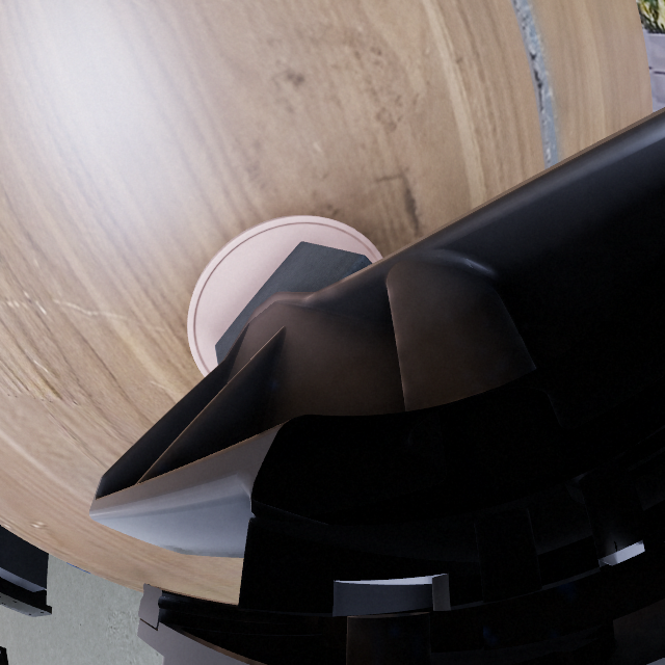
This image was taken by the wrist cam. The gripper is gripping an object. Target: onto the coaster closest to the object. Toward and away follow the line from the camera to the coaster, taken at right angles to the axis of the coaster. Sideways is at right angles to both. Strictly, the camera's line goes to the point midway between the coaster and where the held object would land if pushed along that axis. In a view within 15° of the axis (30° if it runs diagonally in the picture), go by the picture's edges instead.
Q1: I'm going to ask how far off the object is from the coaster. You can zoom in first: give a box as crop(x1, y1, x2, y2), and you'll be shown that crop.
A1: crop(180, 90, 570, 480)
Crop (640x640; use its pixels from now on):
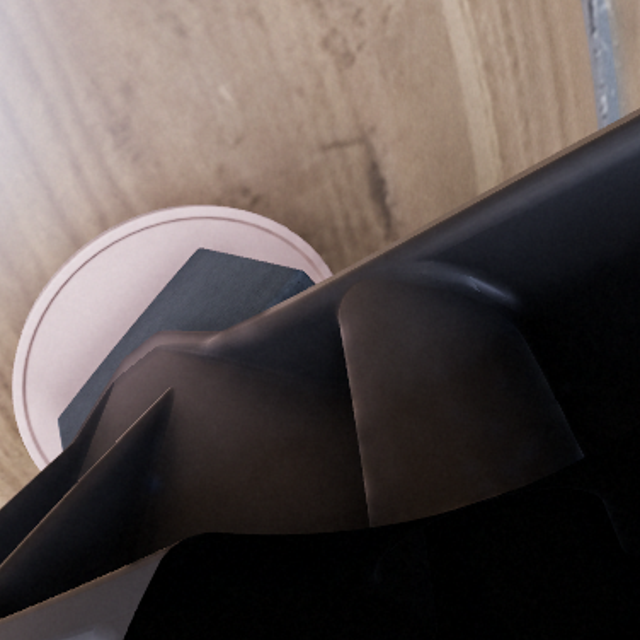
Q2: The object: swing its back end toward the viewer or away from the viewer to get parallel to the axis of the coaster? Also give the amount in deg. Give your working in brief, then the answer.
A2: If it were straight, the object would be seen about 35° from end-on
It's seen about 26° from end-on
Its back end leans 35 - 26 = 9° toward the viewer, so its leading end points away from the viewer
Answer: Away, 9°
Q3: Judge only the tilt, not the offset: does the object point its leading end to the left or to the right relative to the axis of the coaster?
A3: Left
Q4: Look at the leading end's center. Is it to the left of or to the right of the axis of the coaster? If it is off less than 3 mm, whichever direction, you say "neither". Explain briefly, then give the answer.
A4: Leading end at (202, 395), coaster at (194, 385)
Gap along the axis ≈ 7.2 mm
Pushed straight on, it lands at (194, 382)
Its miss has a component of 1.7 px to the right
Scale that way ≈ 3.78 px/mm
Offset = 1.7 / 3.78 = 0.4 mm
Answer: neither
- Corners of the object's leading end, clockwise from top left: (198, 245), (330, 373), (207, 520), (55, 419)
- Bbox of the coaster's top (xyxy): [23, 216, 340, 514]
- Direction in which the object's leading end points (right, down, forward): [-0.38, -0.32, 0.87]
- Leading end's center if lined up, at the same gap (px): (202, 398)
